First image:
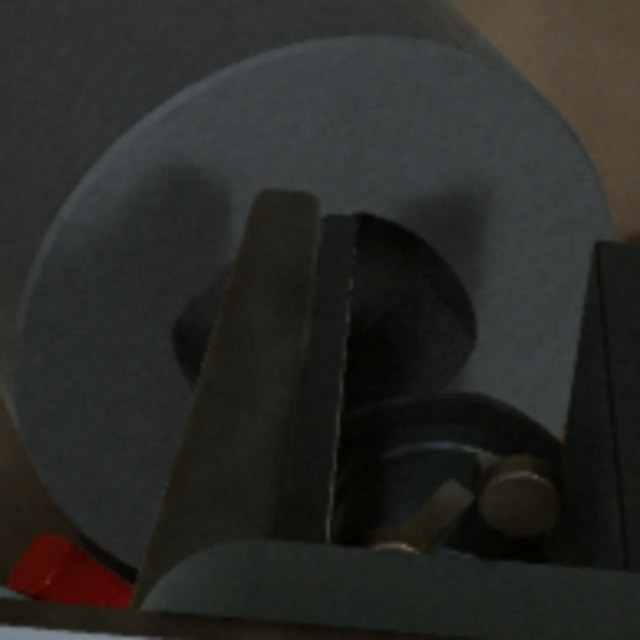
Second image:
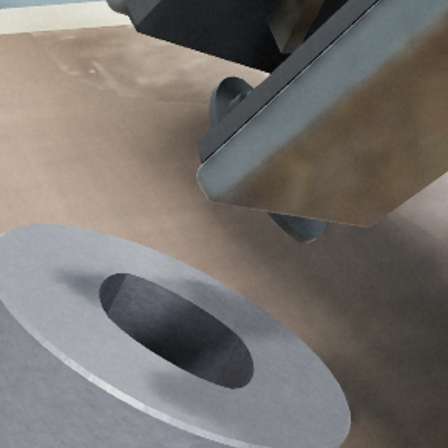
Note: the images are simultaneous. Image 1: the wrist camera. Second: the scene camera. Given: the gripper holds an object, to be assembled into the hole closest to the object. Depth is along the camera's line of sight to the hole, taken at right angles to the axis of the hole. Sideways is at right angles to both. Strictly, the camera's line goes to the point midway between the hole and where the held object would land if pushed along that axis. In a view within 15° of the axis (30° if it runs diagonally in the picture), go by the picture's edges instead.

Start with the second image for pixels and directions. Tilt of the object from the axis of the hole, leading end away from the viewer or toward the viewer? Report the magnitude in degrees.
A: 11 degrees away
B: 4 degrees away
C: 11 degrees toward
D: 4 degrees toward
A
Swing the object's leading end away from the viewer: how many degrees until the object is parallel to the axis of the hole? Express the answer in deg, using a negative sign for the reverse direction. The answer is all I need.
-11
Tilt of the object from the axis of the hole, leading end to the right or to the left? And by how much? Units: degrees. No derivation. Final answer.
23 degrees left
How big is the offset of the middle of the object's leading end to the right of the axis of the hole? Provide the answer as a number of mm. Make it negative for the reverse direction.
0
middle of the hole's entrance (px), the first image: [329, 337]
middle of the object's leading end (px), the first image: [445, 507]
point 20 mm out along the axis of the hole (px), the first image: [420, 470]
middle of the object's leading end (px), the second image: [266, 160]
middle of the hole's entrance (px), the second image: [177, 328]
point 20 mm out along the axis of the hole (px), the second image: [249, 193]
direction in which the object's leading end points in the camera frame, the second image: [-0.75, 0.51, 0.43]
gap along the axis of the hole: 25 mm
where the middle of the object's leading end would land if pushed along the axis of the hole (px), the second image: [177, 327]
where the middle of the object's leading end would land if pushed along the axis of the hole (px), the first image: [331, 340]
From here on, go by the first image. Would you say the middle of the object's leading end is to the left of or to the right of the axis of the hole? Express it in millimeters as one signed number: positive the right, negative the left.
0
